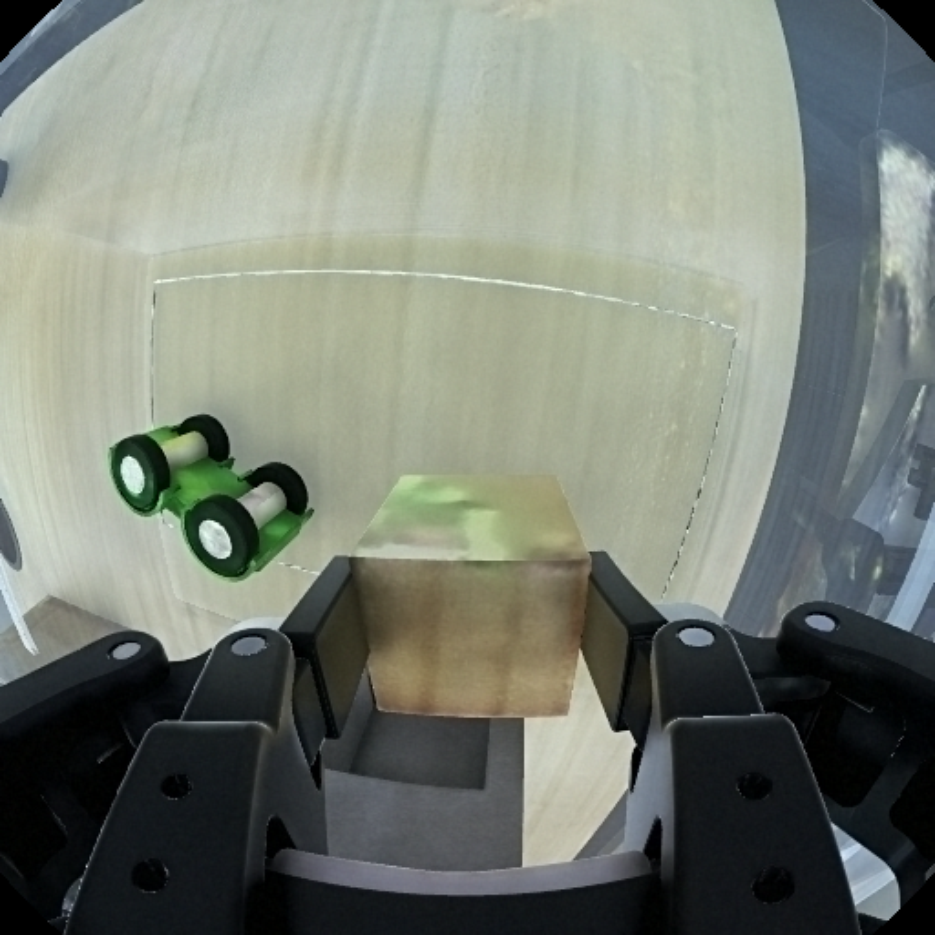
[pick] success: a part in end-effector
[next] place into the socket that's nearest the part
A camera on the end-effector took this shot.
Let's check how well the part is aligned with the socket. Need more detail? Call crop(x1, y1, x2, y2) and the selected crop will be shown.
crop(190, 400, 680, 890)
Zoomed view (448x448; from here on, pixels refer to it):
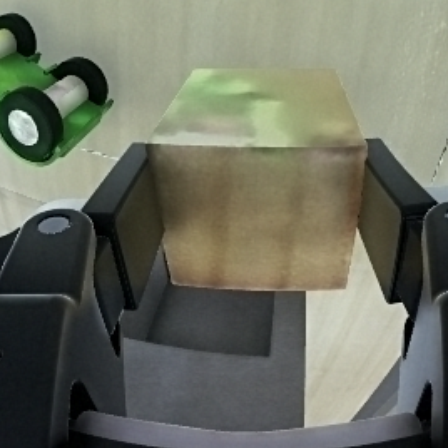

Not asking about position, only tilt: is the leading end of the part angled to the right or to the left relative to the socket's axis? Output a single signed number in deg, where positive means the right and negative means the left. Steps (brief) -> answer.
Leading end at (262, 230)
30 mm back along its center line: (261, 151)
If it were straight, that would be at (261, 150)
The difference has a component of 0.7 px to the left
At about 3.53 px/mm, that's 0.7 / 3.53 = 0.2 mm
Its rear end leans asin(0.2 / 30) = 0° that way
=> 0

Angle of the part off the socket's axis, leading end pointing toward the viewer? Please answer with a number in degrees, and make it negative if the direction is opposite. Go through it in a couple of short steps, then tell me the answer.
Leading end at (262, 230)
30 mm back along its center line: (261, 151)
If it were straight, that would be at (261, 150)
The difference has a component of 0.7 px toward the viewer
At about 1.76 px/mm, that's 0.7 / 1.76 = 0.4 mm
Its rear end leans asin(0.4 / 30) = 1° that way, so its leading end points away from the viewer
=> -1

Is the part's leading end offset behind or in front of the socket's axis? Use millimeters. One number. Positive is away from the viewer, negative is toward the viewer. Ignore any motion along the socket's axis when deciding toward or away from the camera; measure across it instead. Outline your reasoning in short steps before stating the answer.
Leading end at (262, 230), socket at (204, 288)
Gap along the axis ≈ 23.6 mm
Pushed straight in, it lands at (263, 278)
Its miss has a component of 6.1 px away from the viewer
Scale that way ≈ 2.04 px/mm
Offset = 6.1 / 2.04 = 3.0 mm
=> 3.0

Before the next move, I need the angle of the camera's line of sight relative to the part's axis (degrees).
48

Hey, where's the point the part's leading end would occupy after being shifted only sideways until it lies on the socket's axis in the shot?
(197, 240)
